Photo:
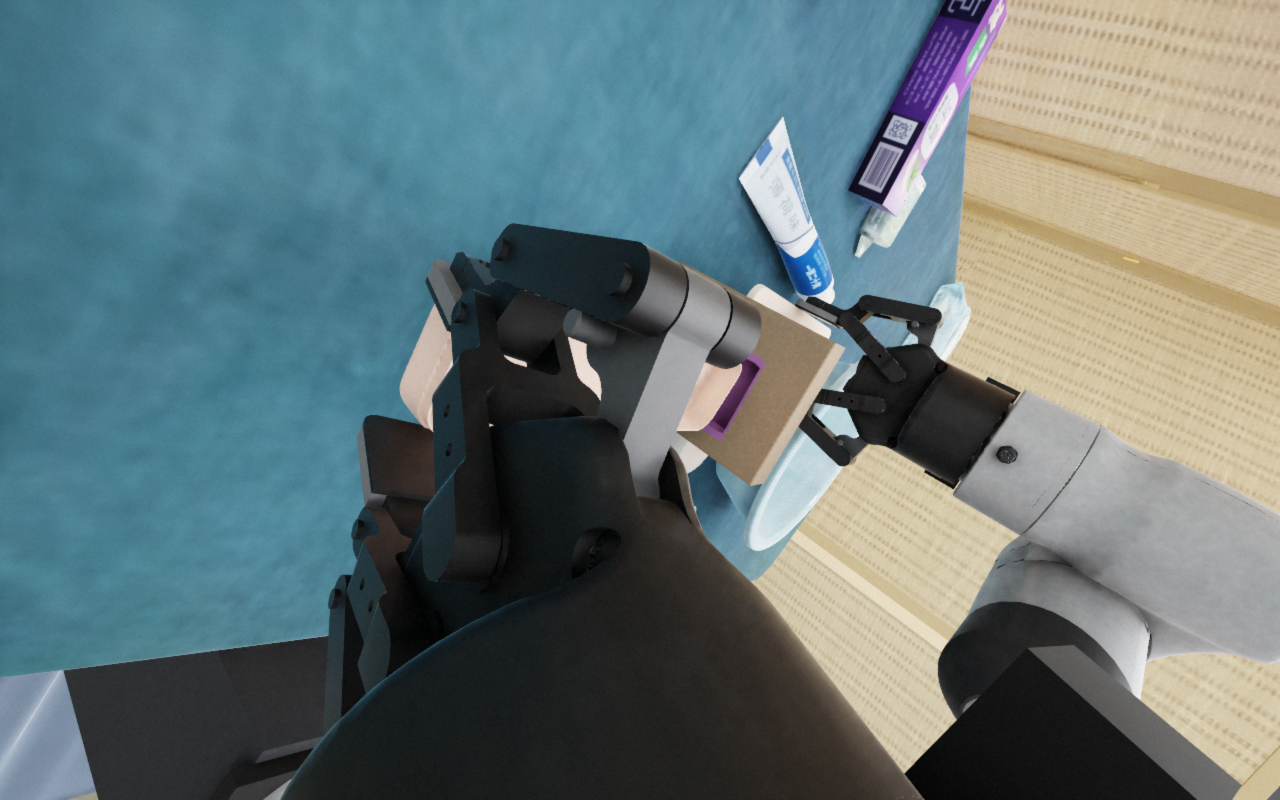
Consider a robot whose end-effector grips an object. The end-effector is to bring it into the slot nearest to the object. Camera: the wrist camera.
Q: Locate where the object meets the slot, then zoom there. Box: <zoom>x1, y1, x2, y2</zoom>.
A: <zoom>500, 280, 790, 570</zoom>
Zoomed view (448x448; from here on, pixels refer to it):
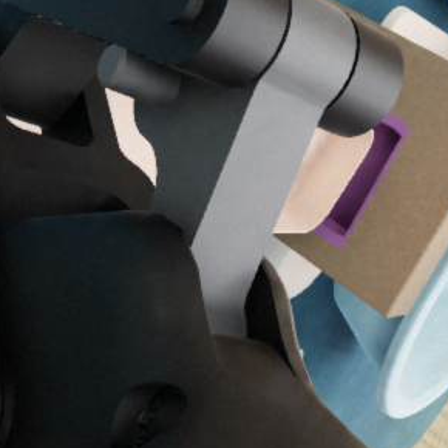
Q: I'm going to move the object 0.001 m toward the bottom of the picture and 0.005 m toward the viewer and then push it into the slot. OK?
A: No. That move goes the wrong way. Twist the object 4° anticlockwise, as seen from its rear end. Shift the object 0.001 m toward the bottom of the picture and 0.005 m away from the viewer. Then push it straight in.
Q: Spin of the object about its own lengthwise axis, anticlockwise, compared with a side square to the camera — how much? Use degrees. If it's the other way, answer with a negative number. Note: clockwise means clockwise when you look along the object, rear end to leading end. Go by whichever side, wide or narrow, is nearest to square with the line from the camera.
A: -28
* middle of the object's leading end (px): [332, 169]
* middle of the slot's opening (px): [353, 175]
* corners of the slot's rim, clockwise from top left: [364, 111], [402, 133], [342, 238], [307, 214]
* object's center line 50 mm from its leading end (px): [268, 162]
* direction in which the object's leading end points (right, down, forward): [0.55, 0.04, 0.83]
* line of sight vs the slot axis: 25°
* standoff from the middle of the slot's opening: 0.032 m
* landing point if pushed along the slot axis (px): [365, 175]
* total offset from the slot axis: 0.005 m
